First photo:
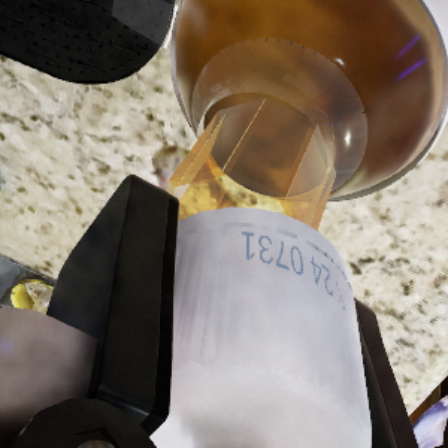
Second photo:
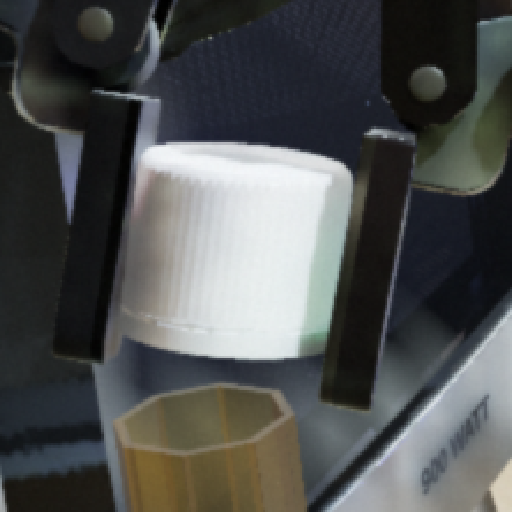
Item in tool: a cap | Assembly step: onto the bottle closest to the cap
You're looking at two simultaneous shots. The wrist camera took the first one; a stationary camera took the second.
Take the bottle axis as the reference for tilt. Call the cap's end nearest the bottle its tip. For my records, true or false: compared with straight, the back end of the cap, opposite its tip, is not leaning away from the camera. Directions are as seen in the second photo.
False
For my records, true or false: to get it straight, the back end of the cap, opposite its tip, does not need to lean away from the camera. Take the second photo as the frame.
True
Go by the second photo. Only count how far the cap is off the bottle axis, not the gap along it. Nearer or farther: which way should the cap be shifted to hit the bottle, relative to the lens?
Nearer
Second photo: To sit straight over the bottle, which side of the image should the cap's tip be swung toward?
Right
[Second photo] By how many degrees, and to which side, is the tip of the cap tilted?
12° to the left
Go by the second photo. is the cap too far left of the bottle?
no
